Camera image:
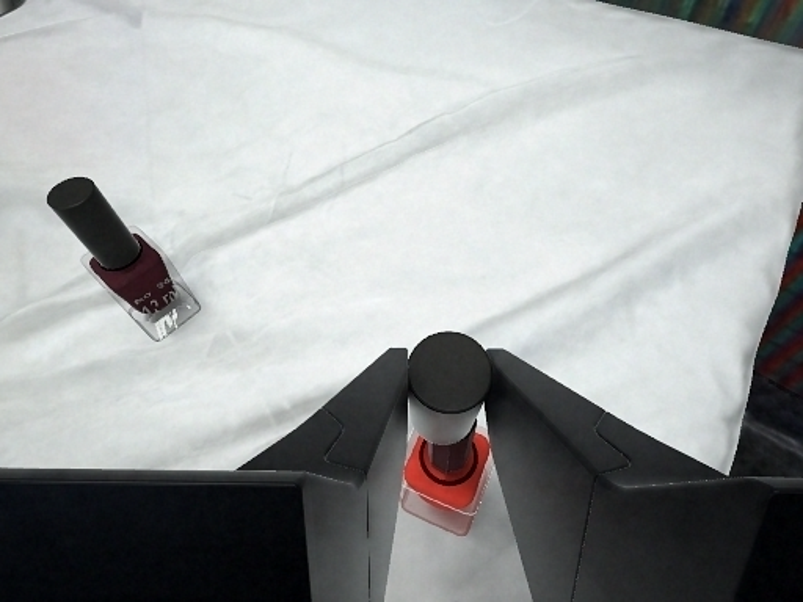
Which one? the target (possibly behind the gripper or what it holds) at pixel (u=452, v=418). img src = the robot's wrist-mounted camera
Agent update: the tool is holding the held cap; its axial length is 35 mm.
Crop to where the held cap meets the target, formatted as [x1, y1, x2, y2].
[350, 310, 540, 500]
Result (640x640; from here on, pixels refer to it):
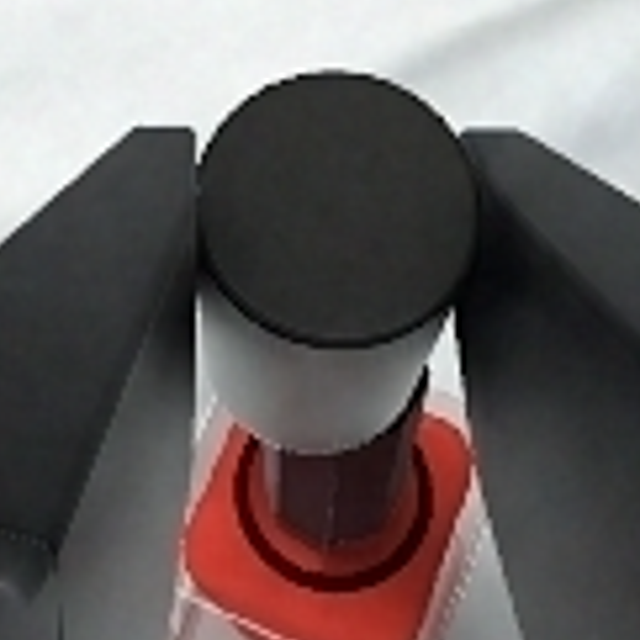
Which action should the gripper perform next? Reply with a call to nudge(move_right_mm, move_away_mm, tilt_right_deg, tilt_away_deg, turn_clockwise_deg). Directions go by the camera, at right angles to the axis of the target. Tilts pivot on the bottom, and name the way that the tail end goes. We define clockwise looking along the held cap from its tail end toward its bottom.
nudge(2.8, -0.9, -2, 8, 0)
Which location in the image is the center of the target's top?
[346, 363]
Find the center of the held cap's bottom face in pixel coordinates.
[311, 341]
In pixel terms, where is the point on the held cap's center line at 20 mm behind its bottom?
[324, 270]
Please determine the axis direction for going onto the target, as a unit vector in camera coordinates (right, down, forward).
[0.05, 0.56, 0.83]
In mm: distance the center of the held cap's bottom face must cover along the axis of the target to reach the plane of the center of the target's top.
1.4 mm
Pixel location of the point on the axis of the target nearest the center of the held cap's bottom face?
[347, 356]
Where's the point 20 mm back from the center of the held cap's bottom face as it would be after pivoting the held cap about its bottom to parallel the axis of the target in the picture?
[318, 227]
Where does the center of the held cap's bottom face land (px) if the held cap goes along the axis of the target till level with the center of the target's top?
[311, 348]
